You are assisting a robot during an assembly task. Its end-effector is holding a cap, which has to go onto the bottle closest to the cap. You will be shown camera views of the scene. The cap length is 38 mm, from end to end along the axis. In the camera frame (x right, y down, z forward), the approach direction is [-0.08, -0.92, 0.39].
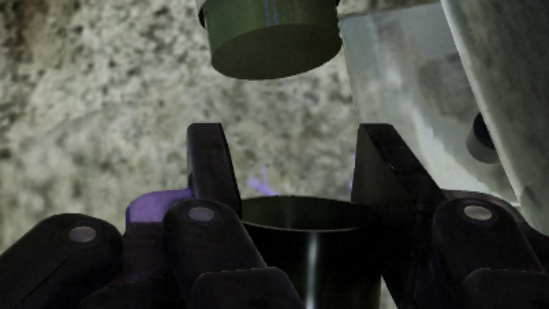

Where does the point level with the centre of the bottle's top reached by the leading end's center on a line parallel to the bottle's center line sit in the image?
(275, 54)

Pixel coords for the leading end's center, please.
(300, 211)

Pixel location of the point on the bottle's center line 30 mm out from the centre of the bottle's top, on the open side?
(298, 194)

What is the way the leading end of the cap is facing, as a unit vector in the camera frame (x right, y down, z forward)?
[0.01, -1.00, -0.07]

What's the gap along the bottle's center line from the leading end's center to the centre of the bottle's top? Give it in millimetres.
33.2 mm

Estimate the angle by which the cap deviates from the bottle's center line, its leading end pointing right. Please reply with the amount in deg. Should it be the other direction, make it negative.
+10

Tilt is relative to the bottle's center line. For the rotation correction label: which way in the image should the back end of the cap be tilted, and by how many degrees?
Right, 10°

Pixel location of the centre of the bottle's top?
(276, 54)

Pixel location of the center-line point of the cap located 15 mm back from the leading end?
(298, 288)

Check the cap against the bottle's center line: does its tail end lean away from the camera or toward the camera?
Away
